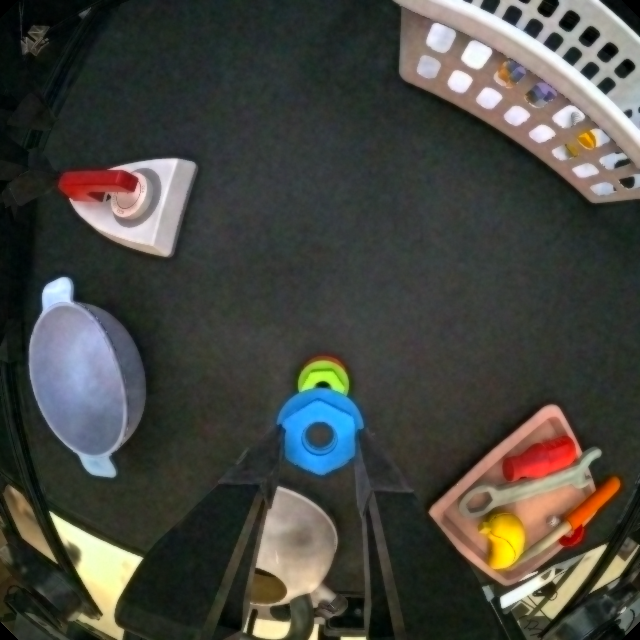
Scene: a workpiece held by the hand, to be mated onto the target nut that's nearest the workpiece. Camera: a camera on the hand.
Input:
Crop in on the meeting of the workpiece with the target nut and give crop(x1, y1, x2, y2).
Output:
crop(240, 320, 420, 500)
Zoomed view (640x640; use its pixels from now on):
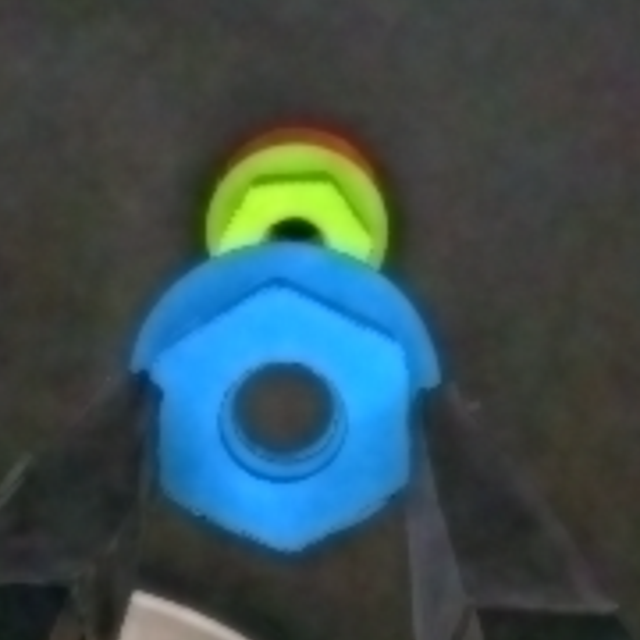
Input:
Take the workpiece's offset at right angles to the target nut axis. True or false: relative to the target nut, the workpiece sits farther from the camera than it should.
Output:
False
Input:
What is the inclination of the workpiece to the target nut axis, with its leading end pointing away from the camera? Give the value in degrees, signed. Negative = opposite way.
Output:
11.1
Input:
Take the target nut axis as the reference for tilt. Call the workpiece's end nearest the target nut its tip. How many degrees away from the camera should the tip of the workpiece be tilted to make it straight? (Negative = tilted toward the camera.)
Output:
-11.1°
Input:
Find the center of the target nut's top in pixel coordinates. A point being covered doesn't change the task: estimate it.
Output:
x=295, y=251
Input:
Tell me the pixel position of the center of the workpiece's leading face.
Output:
x=284, y=392
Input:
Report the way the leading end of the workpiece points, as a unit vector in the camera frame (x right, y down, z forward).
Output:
[0.01, 0.13, 0.99]
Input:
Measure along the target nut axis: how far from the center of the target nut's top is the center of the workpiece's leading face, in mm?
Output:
73.8 mm
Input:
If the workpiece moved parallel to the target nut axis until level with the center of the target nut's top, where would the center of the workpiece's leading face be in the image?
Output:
x=301, y=219
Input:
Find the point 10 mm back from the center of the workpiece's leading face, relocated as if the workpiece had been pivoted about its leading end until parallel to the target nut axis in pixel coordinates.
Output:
x=280, y=432
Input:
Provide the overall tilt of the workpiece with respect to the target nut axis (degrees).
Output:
11.1°
